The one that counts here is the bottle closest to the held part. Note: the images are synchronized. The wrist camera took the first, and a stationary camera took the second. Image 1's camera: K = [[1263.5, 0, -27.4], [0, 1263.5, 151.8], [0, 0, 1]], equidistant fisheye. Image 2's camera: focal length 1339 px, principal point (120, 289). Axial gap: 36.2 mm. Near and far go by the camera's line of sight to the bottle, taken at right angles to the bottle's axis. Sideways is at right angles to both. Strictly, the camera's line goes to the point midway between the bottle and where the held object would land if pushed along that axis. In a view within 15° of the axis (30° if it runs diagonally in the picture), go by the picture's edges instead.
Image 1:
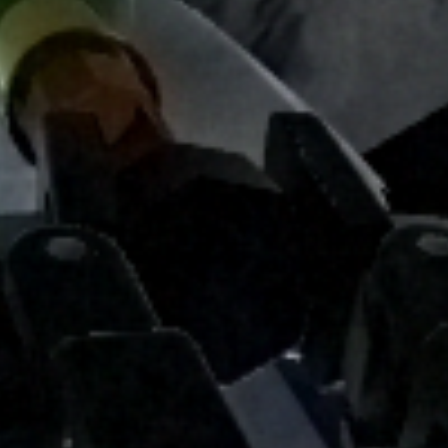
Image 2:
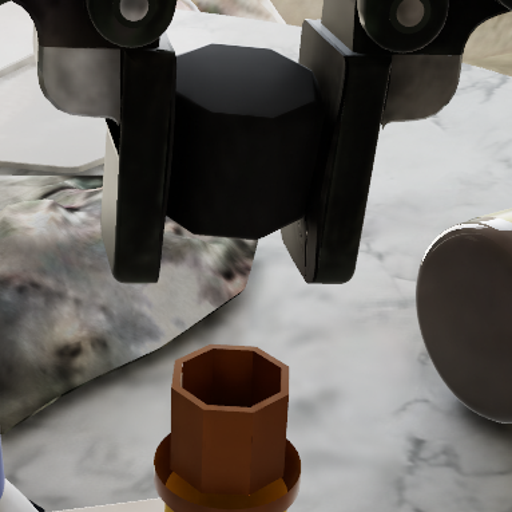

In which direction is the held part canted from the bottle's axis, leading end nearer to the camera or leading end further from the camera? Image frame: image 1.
Further
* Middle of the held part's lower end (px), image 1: (180, 234)
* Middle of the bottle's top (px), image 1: (106, 147)
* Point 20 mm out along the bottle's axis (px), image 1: (134, 197)
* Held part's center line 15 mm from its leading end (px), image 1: (205, 272)
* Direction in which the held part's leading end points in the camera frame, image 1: [-0.04, -0.24, 0.97]
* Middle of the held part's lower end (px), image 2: (224, 197)
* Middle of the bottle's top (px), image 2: (230, 376)
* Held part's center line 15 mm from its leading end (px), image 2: (236, 116)
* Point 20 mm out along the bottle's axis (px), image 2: (234, 278)
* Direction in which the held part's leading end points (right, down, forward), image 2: [-0.07, 0.79, 0.61]
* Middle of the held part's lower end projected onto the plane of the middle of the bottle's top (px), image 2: (218, 382)
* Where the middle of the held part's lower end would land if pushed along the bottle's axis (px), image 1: (122, 138)
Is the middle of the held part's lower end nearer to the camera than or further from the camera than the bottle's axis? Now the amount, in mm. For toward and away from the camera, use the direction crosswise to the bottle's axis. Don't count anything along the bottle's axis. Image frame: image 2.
Nearer, 2 mm
